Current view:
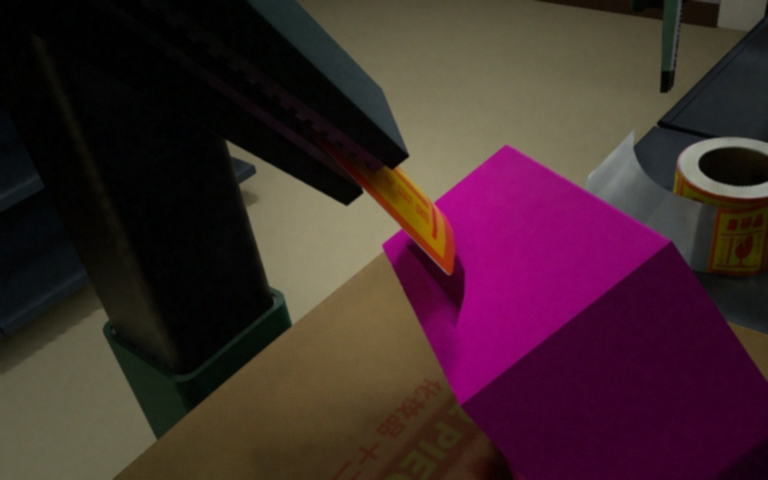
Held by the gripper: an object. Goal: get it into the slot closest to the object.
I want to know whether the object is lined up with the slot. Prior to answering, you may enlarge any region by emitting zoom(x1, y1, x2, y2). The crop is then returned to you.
zoom(310, 130, 560, 380)
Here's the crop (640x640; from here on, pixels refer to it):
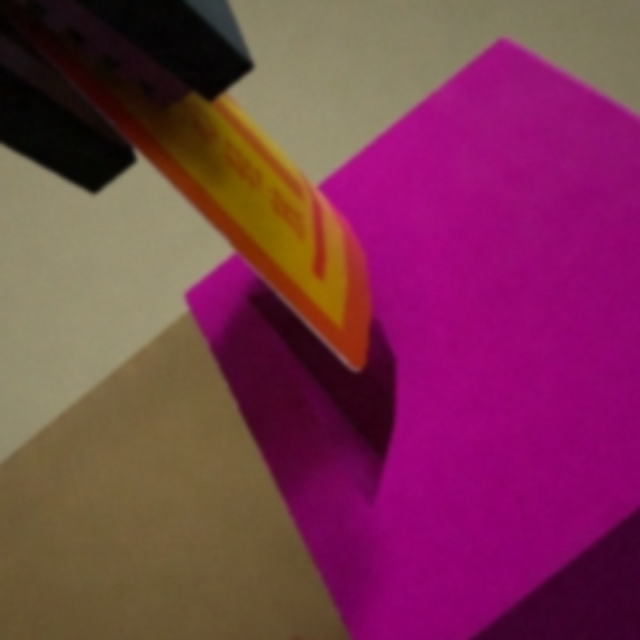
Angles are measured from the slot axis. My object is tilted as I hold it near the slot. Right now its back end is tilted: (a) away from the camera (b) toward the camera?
b
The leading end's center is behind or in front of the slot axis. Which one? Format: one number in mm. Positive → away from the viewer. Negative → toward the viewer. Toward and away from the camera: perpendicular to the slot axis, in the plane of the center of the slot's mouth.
8.5
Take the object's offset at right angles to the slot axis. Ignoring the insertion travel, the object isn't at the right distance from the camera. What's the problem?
It's too far from the camera.
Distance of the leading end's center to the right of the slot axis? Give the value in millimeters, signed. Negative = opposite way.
4.7
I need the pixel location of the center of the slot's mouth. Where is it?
[339, 354]
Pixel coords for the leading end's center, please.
[318, 248]
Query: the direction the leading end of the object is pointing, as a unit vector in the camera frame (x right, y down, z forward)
[0.66, 0.66, 0.36]
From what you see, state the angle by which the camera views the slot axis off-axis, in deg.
66°
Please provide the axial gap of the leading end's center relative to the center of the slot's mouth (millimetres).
6.1 mm
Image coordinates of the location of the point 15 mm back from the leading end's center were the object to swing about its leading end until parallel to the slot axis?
[221, 129]
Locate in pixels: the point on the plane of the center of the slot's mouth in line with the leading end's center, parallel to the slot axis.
[355, 294]
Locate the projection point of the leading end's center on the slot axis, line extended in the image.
[300, 306]
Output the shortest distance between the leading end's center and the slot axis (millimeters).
9.7 mm
